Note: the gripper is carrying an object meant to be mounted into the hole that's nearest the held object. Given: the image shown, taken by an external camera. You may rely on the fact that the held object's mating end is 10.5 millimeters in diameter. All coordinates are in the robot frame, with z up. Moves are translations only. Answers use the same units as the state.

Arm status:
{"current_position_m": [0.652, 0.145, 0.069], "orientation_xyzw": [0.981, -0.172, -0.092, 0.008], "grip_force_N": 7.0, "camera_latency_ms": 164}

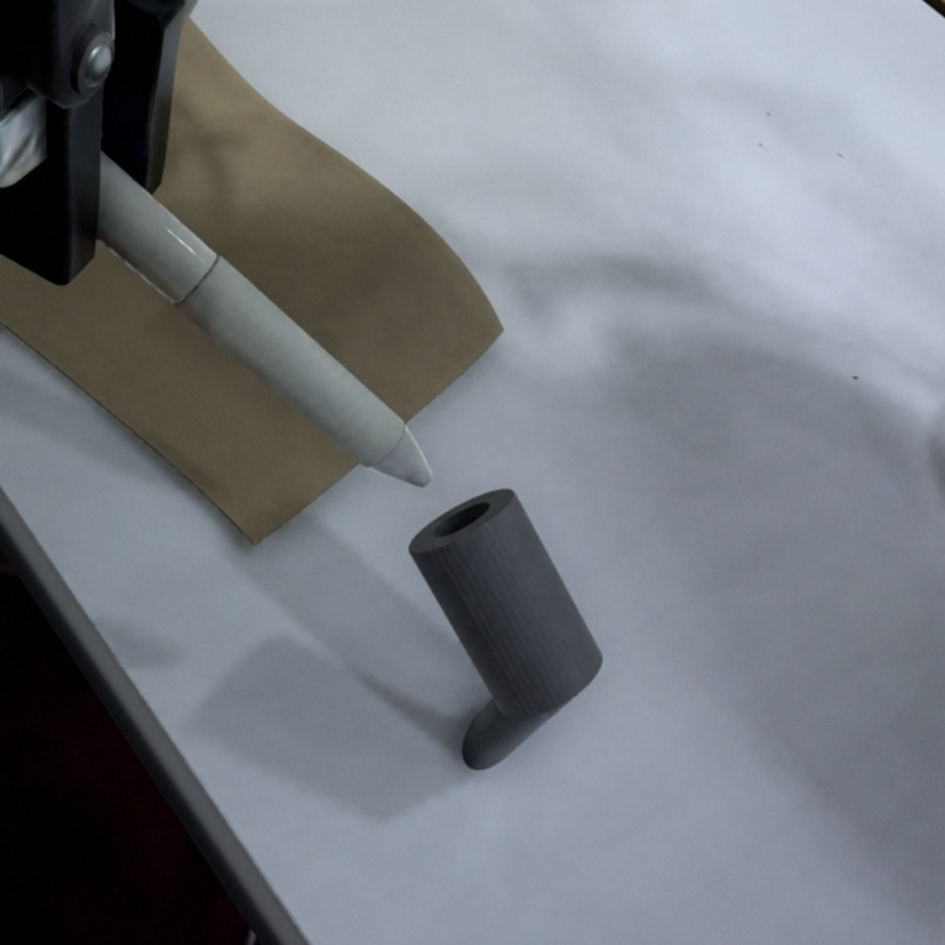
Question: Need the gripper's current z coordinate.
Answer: 0.069 m

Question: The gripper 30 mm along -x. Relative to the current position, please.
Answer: [-0.030, 0.000, 0.000]
